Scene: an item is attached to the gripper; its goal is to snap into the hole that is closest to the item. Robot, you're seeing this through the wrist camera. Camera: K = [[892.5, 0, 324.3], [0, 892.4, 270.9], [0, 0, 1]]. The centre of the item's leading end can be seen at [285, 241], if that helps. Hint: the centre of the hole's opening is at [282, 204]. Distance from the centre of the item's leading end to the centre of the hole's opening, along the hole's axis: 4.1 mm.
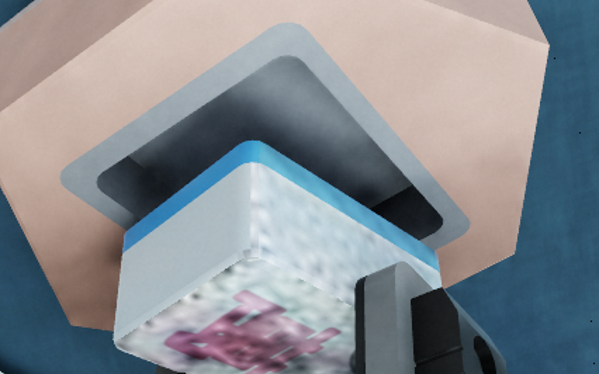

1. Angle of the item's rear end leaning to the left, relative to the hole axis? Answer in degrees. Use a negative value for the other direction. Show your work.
Leading end at [285, 241]
20 mm back along its center line: [287, 347]
If it were straight, that would be at [302, 341]
The difference has a component of 15.5 px to the left
At about 6.6 px/mm, that's 15.5 / 6.6 = 2.3 mm
Its rear end leans asin(2.3 / 20) = 7° that way, so its leading end points to the right
Answer: 7

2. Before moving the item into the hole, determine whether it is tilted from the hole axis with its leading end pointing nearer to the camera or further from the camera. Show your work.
If it were straight, the item would be seen about 50° from end-on
It's seen about 54° from end-on
Its rear end leans 54 - 50 = 4° further from the camera, so its leading end points nearer to the camera
Answer: Nearer

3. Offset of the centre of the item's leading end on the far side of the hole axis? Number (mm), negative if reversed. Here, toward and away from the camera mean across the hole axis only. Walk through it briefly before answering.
Leading end at [285, 241], hole at [282, 204]
Gap along the axis ≈ 4.1 mm
Pushed straight in, it lands at [282, 223]
Its miss has a component of 18.7 px further from the camera
Scale that way ≈ 4.06 px/mm
Offset = 18.7 / 4.06 = 4.6 mm
Answer: 4.6

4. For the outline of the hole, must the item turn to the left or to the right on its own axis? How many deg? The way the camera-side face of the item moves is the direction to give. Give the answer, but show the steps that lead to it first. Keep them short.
Across its leading end, its midline runs from [180, 184] to [374, 289]
Matched to the hole, that would run from [200, 171] to [354, 298]
So it's rolled about 12° to the left
Answer: 12° right

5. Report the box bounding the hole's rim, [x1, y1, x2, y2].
[87, 48, 451, 316]

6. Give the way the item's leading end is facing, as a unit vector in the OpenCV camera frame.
[-0.04, -0.83, 0.56]

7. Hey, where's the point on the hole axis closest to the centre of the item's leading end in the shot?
[285, 222]
